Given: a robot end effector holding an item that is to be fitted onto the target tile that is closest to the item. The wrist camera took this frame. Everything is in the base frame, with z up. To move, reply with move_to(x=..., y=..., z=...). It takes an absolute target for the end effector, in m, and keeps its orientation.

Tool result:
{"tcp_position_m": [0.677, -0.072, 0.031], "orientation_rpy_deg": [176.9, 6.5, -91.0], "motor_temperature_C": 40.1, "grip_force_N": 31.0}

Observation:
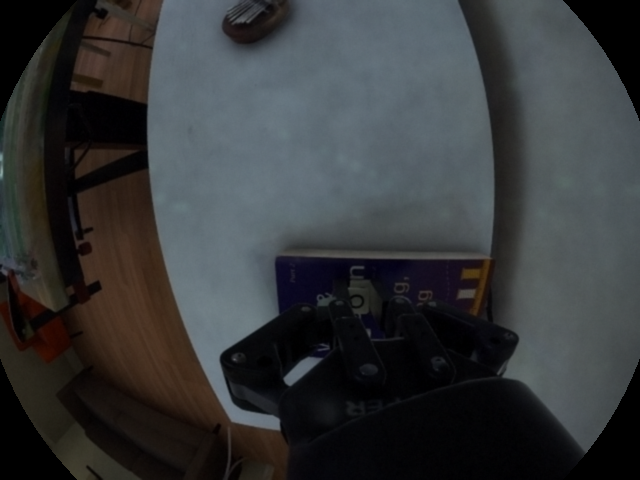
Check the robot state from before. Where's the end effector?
[0.677, -0.072, 0.031]
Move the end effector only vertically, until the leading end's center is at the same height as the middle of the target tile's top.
move_to(x=0.677, y=-0.072, z=0.022)
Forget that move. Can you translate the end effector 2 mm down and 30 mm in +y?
move_to(x=0.677, y=-0.042, z=0.029)
